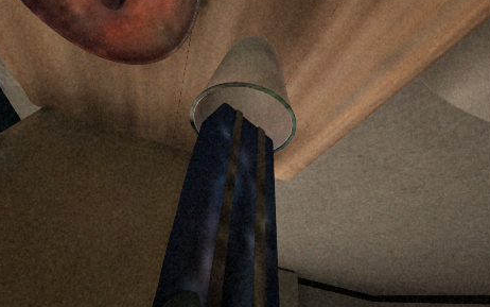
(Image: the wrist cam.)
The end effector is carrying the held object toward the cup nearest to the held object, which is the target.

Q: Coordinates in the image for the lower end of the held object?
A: [238, 130]
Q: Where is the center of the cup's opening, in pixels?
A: [241, 127]
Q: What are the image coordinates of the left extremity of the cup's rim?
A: [192, 119]
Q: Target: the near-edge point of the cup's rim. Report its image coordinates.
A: [248, 87]
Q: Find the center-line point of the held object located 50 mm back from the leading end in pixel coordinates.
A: [232, 178]
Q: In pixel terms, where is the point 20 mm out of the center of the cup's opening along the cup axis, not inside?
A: [238, 143]
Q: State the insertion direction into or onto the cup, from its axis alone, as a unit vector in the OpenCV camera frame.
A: [0.15, -0.76, 0.63]
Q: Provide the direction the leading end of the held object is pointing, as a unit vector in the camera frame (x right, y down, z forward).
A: [0.11, -0.68, 0.73]
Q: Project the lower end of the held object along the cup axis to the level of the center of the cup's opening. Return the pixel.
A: [241, 112]
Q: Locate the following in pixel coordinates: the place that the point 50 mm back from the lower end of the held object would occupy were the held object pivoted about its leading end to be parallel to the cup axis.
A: [229, 183]
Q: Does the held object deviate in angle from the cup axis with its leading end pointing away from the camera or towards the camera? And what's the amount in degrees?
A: away, 8°
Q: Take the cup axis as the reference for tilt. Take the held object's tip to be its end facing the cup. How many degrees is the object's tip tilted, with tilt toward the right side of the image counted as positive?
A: -2°
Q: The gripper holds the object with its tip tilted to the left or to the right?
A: The tip is tilted to the left.
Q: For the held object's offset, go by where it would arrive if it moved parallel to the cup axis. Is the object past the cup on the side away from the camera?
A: No
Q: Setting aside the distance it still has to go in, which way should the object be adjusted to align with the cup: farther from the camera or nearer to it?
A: Farther
